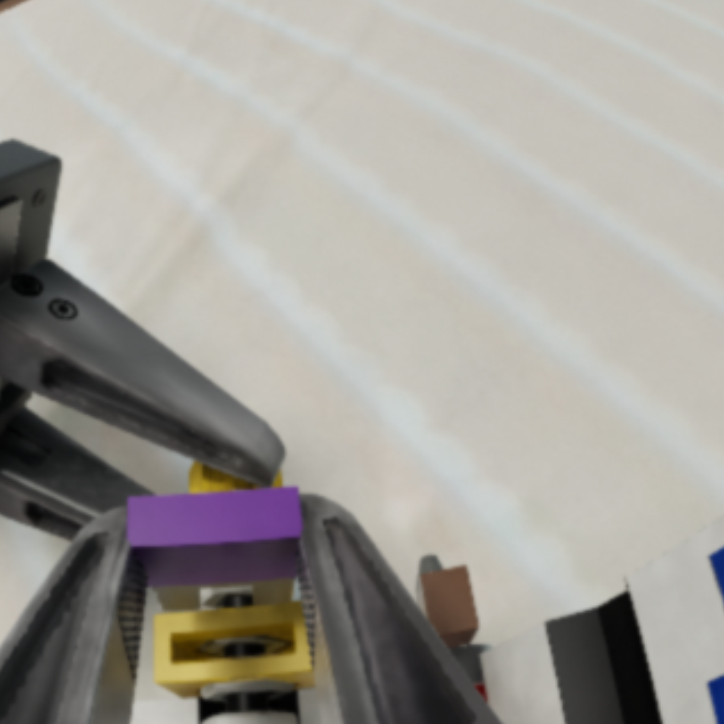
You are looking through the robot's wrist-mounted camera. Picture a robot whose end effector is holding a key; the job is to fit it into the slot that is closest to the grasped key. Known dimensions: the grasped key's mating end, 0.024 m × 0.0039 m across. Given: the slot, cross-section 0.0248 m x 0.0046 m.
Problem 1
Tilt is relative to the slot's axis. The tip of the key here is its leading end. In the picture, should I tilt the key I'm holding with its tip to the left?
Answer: No
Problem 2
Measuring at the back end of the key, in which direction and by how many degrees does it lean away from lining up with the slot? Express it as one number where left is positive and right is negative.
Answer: -9.5°
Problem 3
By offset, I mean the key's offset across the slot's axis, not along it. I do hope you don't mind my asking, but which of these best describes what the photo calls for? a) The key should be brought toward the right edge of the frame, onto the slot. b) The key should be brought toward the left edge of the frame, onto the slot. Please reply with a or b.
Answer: b
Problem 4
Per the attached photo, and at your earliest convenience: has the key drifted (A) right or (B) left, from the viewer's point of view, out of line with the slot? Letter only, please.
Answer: A
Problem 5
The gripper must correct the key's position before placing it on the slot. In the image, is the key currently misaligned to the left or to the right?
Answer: To the right
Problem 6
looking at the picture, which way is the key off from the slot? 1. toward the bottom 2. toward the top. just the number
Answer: 2
